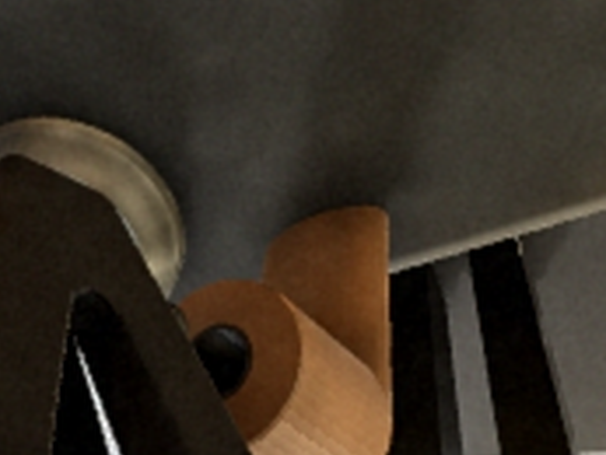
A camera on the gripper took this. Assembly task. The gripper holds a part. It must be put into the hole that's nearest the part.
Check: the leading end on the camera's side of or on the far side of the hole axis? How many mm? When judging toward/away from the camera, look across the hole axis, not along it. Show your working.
Leading end at [173, 334], hole at [215, 362]
Gap along the axis ≈ 8.9 mm
Pushed straight in, it lands at [216, 366]
Its miss has a component of 3.3 px towards the camera
Scale that way ≈ 6.63 px/mm
Offset = 3.3 / 6.63 = 0.5 mm
So: 0.5 mm to the camera's side
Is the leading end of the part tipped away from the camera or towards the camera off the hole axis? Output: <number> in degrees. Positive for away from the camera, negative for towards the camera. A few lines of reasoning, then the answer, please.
Leading end at [173, 334]
10 mm back along its center line: [110, 296]
If it were straight, that would be at [118, 296]
The difference has a component of 7.1 px away from the camera
At about 6.11 px/mm, that's 7.1 / 6.11 = 1.2 mm
Its tail end leans asin(1.2 / 10) = 7° that way, so its leading end points towards the camera
So: -7
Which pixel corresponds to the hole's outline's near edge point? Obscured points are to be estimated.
[239, 379]
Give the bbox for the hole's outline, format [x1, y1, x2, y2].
[185, 329, 246, 396]
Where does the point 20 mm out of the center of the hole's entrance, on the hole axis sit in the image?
[110, 288]
